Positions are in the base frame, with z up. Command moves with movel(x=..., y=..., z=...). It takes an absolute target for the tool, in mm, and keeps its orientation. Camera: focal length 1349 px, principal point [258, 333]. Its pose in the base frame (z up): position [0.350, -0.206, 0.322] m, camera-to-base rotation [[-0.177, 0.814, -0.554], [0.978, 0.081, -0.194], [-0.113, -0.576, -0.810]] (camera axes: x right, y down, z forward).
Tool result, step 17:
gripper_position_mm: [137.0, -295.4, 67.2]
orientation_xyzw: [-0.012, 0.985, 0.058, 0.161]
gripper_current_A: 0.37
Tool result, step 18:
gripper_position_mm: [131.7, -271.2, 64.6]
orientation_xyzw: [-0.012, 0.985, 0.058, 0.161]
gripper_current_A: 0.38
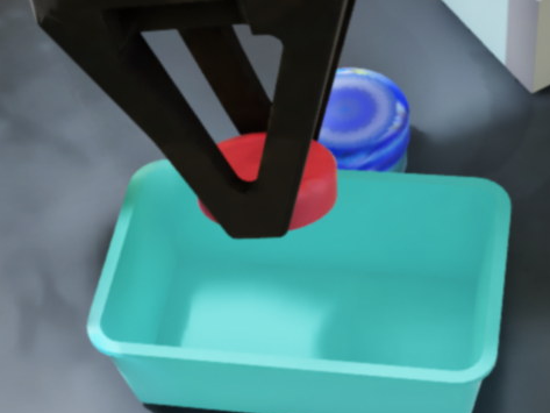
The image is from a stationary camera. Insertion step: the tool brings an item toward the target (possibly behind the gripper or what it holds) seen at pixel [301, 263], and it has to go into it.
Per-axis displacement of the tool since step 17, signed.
[-5.3, 24.2, -2.6]
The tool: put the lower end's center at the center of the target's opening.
movel(x=131.3, y=-264.9, z=37.9)
